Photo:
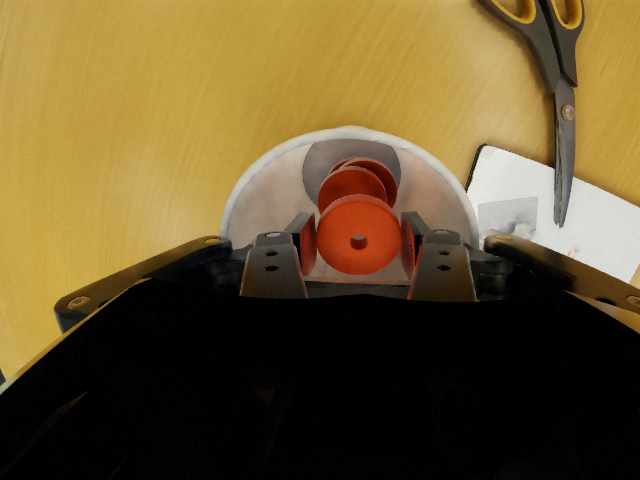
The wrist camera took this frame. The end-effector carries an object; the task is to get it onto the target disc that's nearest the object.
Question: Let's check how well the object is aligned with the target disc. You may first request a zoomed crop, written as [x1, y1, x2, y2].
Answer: [280, 110, 460, 290]
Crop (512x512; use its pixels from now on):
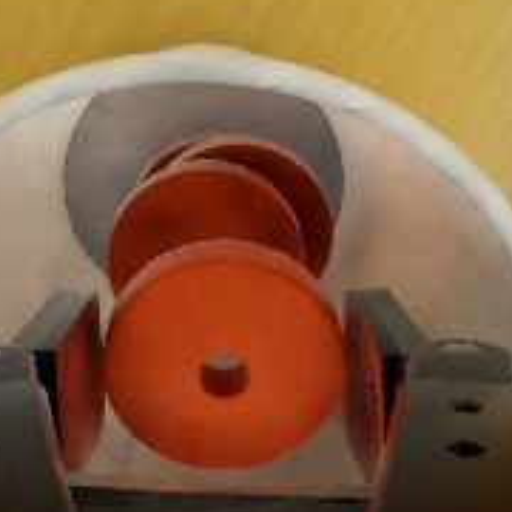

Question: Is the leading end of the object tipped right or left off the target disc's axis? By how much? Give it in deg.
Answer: left, 0.3°

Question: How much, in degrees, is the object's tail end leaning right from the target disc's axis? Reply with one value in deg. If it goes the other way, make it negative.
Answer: 0.3

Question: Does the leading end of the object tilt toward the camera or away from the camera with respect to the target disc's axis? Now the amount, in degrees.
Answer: toward, 3.2°

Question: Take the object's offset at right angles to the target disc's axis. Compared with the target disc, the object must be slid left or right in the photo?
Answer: Left

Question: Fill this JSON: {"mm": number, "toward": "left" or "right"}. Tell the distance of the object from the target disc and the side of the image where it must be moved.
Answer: {"mm": 3.1, "toward": "left"}

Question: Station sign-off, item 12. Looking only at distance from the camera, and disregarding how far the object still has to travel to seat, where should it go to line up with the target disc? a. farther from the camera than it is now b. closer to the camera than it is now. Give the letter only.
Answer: b

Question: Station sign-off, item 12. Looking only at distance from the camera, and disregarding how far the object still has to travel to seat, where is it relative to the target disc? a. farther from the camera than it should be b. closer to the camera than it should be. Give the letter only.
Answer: a

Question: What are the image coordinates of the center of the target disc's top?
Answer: (206, 269)

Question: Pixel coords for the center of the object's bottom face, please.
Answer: (223, 344)

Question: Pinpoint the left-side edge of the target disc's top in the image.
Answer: (107, 268)

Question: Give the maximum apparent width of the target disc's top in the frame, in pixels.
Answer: 197 px

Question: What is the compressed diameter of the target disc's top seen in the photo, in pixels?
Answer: 182 px

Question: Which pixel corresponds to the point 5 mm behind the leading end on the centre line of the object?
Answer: (223, 360)

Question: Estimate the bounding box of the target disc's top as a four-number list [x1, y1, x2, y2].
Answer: [108, 174, 305, 357]

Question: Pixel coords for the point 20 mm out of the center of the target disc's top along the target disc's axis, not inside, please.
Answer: (204, 313)

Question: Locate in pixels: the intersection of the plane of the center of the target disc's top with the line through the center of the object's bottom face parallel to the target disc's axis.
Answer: (223, 278)
